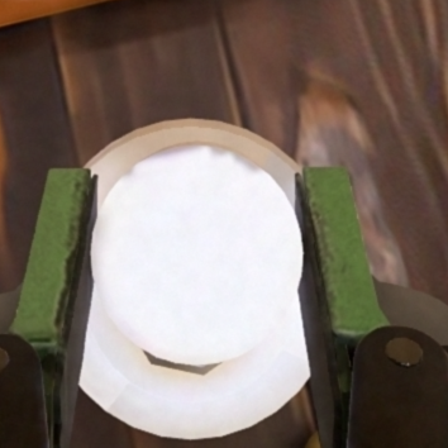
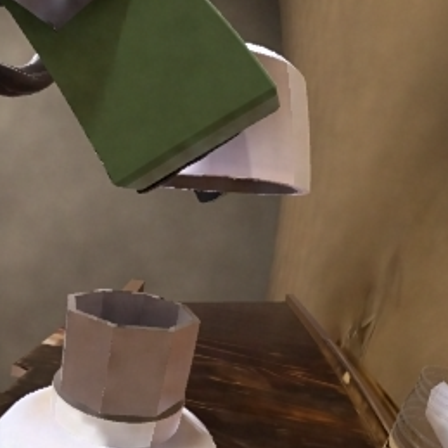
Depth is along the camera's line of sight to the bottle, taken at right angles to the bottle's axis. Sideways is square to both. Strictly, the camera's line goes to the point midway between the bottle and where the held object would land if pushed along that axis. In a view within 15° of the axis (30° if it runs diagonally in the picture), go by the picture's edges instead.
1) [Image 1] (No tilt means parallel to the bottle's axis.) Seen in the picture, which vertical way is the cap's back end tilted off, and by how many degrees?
Down, 4.3°
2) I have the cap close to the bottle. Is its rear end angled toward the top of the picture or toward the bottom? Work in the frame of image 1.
Bottom
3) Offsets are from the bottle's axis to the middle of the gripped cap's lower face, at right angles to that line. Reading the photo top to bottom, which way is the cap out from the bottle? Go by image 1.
Toward the top
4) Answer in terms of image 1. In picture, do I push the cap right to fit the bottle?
No
